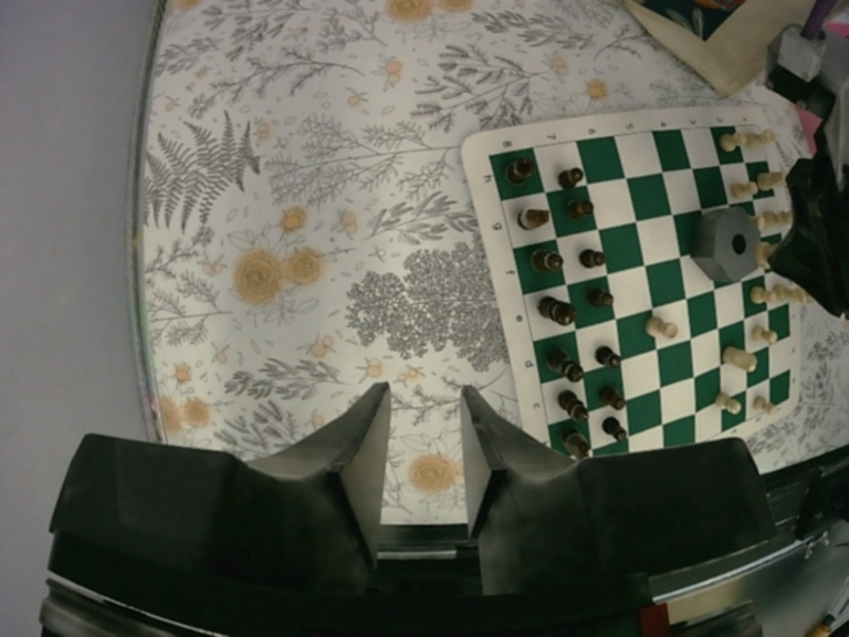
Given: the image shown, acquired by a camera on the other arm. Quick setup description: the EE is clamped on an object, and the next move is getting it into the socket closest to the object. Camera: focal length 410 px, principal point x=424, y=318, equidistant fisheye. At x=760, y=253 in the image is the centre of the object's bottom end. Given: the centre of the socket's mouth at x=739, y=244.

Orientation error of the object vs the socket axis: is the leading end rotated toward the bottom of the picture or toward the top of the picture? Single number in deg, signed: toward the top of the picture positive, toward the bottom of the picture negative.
+0.8
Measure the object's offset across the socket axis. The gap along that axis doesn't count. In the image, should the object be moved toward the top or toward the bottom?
Top
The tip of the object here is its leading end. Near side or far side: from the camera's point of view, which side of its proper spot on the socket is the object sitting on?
Near side
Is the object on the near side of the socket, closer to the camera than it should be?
Yes
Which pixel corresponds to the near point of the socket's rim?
x=732, y=244
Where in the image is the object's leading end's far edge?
x=767, y=253
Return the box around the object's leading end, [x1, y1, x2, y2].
[754, 242, 767, 264]
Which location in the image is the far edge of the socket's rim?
x=746, y=244
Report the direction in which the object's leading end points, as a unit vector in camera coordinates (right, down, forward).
[0.01, -0.16, 0.99]
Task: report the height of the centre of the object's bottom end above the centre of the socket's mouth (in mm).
29.7
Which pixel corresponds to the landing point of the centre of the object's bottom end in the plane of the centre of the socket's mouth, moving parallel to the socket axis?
x=737, y=252
